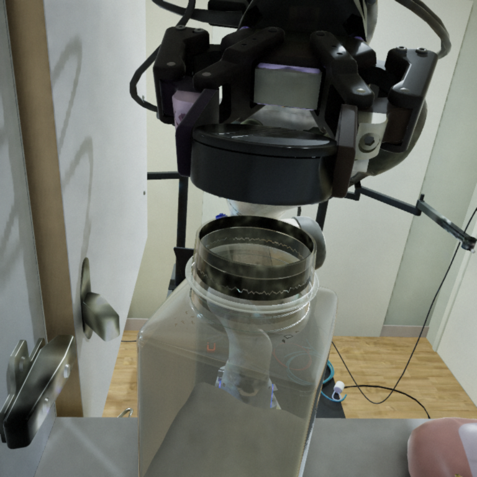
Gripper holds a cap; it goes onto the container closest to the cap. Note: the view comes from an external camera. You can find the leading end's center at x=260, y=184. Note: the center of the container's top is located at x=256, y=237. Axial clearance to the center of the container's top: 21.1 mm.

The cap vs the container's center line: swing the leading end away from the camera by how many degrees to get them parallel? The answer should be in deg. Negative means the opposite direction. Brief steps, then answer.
Leading end at x=260, y=184
10 mm back along its center line: x=263, y=159
If it were straight, that would be at x=263, y=159
The difference has a component of 0.5 px away from the camera
At about 0.68 px/mm, that's 0.5 / 0.68 = 0.7 mm
Its tail end leans asin(0.7 / 10) = 4° that way, so its leading end points towards the camera
Final answer: 4

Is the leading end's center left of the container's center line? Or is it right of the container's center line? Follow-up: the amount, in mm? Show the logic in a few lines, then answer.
Leading end at x=260, y=184, container at x=256, y=237
Gap along the axis ≈ 21.1 mm
Pushed straight on, it lands at x=255, y=233
Its miss has a component of 1.8 px left
Scale that way ≈ 2.47 px/mm
Offset = 1.8 / 2.47 = 0.7 mm
Final answer: left, 0.7 mm

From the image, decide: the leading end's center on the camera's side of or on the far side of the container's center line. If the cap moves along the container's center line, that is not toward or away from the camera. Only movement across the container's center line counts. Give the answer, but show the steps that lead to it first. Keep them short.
Leading end at x=260, y=184, container at x=256, y=237
Gap along the axis ≈ 21.1 mm
Pushed straight on, it lands at x=255, y=233
Its miss has a component of 3.9 px away from the camera
Scale that way ≈ 1.03 px/mm
Offset = 3.9 / 1.03 = 3.8 mm
Final answer: far side
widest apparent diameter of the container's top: 123 px
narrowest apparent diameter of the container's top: 52 px
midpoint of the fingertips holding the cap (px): x=259, y=170
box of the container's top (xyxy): [195, 214, 317, 267]
